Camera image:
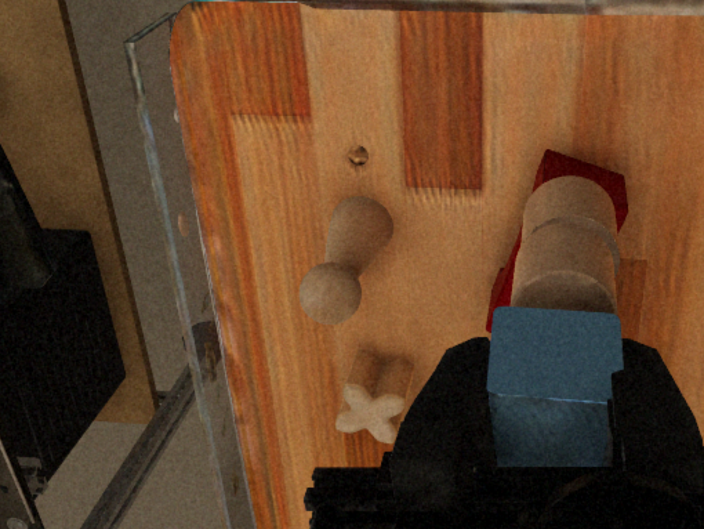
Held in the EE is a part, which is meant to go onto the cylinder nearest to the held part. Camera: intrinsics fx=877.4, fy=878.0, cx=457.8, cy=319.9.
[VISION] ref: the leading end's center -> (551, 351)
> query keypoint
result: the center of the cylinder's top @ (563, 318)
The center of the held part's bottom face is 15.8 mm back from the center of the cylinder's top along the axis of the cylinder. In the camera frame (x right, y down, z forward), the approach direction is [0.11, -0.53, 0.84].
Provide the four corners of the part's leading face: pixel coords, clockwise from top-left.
(494, 305), (619, 313), (603, 394), (489, 386)
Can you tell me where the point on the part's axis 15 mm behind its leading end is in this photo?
(550, 396)
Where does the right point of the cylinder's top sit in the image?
(617, 320)
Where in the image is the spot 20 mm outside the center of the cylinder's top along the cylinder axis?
(562, 361)
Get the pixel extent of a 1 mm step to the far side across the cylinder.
3.2
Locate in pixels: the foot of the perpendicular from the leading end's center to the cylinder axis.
(562, 351)
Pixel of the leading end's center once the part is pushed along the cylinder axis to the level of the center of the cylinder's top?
(552, 318)
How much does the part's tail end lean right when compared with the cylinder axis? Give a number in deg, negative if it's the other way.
1
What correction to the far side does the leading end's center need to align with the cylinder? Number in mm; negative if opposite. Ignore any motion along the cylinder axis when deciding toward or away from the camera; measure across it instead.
0
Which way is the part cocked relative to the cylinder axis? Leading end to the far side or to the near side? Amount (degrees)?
11 deg to the near side
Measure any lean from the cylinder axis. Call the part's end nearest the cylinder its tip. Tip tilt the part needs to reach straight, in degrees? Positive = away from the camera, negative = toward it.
+11°
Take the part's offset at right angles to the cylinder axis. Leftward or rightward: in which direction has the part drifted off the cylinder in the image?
Leftward
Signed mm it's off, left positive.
3 mm
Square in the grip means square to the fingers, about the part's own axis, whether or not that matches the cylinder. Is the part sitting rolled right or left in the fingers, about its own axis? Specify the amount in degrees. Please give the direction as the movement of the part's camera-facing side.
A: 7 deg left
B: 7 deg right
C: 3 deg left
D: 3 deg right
B
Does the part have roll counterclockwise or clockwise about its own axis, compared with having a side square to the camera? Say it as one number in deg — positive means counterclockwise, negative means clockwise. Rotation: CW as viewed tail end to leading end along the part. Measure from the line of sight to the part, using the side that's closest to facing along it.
-4
